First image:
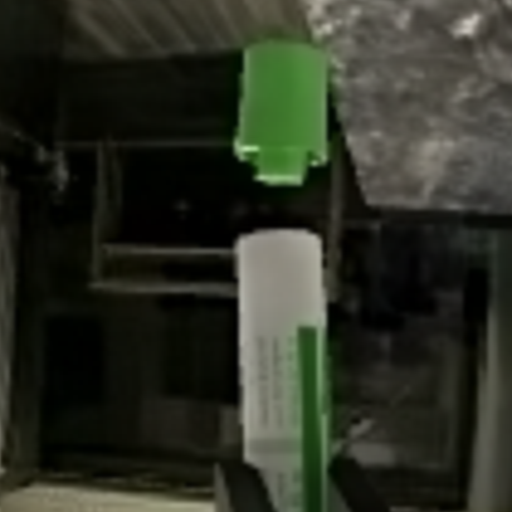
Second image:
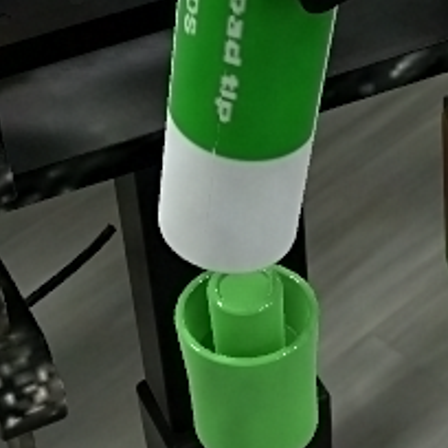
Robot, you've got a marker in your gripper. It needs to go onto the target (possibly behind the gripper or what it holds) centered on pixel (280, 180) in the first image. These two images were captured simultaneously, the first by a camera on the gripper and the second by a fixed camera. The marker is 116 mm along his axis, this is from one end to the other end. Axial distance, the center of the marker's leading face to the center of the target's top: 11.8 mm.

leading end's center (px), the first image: (278, 239)
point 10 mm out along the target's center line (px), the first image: (277, 229)
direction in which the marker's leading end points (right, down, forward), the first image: [-0.03, -1.00, 0.06]
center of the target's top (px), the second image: (244, 285)
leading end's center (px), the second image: (227, 226)
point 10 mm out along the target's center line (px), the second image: (240, 228)
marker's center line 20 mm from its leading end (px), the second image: (244, 103)
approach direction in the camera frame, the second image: [-0.05, 0.64, 0.77]
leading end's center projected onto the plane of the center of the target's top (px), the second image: (232, 293)
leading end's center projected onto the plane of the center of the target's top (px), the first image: (281, 182)
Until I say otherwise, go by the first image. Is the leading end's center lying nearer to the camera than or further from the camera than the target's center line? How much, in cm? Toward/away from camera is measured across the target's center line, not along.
0.20 cm further
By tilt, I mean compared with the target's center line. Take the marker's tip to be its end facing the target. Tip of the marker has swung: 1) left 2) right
1
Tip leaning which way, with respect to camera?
Away from the camera.
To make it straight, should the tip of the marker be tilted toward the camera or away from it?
The tip should be tilted 7° toward the camera.
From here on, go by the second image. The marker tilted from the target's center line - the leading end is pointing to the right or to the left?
left
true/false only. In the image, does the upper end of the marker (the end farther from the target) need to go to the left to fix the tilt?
true
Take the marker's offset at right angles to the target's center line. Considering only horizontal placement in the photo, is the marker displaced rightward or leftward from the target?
It's displaced leftward.
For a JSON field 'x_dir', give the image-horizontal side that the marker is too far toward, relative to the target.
left
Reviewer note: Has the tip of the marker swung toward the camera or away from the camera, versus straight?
The tip has swung 2° away from the camera.
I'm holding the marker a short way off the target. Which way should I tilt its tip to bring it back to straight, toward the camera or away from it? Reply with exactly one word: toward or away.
toward
